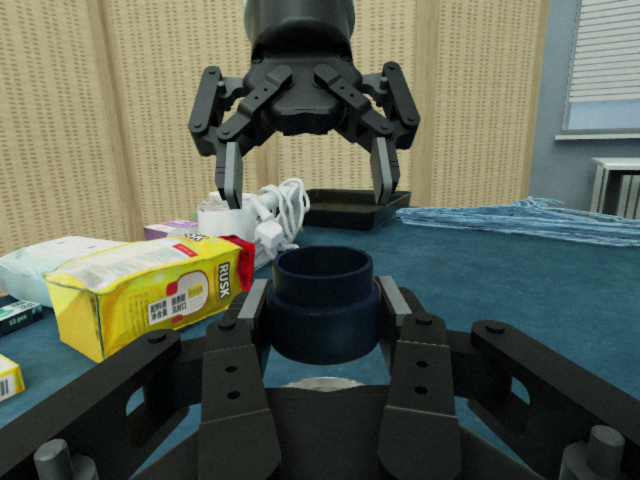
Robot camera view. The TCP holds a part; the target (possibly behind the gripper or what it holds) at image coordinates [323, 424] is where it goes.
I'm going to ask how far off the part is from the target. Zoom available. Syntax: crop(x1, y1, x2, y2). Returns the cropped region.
crop(120, 100, 500, 480)
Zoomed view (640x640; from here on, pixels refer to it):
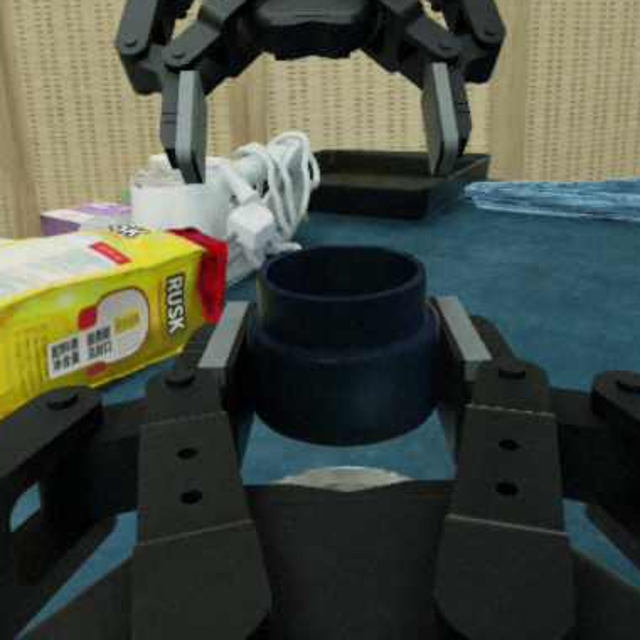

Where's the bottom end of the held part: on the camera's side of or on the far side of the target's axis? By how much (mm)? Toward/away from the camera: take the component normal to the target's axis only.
Far side, 21 mm

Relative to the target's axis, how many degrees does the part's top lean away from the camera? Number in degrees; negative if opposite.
-1

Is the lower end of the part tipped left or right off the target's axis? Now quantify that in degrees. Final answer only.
0°

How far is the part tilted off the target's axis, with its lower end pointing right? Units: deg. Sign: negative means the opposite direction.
0

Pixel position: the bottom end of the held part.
[344, 398]

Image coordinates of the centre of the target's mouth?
[343, 545]

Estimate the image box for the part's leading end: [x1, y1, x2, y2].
[253, 356, 437, 453]

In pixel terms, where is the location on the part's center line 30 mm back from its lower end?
[341, 272]

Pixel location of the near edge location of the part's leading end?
[347, 453]

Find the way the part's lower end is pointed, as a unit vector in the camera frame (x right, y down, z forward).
[0.03, 0.96, 0.28]

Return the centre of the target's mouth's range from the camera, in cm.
14.6 cm

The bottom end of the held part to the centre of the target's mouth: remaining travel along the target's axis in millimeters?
21 mm

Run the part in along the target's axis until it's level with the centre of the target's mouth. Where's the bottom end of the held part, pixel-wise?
[347, 480]

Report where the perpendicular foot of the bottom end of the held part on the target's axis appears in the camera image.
[340, 453]

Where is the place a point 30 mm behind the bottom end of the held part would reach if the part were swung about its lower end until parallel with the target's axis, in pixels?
[341, 272]
